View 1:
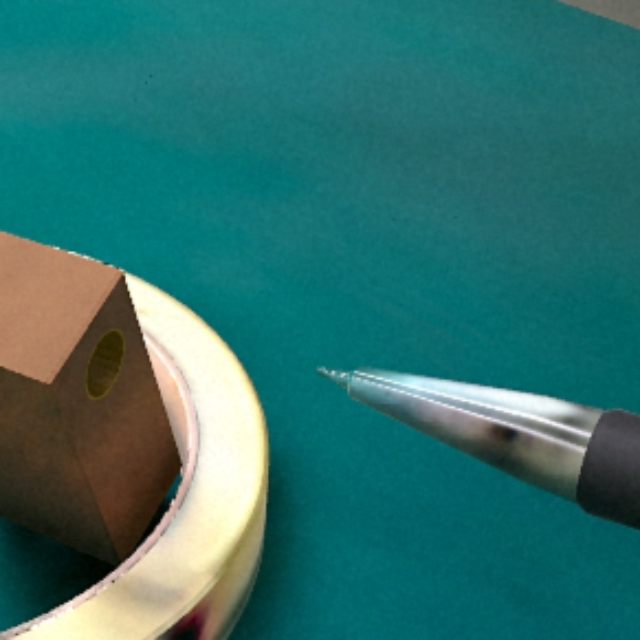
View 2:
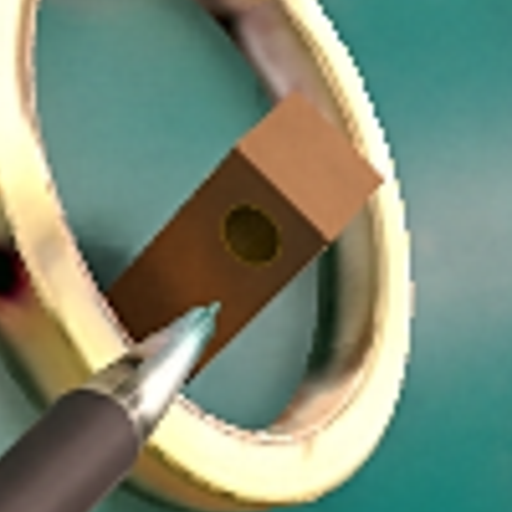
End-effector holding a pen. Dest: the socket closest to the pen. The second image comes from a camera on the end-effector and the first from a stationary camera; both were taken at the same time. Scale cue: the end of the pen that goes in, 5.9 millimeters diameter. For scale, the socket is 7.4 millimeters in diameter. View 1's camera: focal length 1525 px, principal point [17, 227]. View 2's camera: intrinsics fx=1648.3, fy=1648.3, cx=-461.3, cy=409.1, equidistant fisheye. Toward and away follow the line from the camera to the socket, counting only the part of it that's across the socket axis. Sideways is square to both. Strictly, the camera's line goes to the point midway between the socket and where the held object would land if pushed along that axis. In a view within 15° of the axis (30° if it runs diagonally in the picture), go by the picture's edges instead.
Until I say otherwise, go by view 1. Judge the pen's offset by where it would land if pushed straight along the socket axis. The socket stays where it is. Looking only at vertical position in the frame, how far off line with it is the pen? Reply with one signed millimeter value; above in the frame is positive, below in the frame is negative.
+6.5 mm
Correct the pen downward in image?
Yes
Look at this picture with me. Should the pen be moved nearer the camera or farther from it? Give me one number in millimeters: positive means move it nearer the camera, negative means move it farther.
-5.9 mm
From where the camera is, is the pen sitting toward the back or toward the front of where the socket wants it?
front
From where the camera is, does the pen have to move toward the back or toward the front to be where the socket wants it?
back
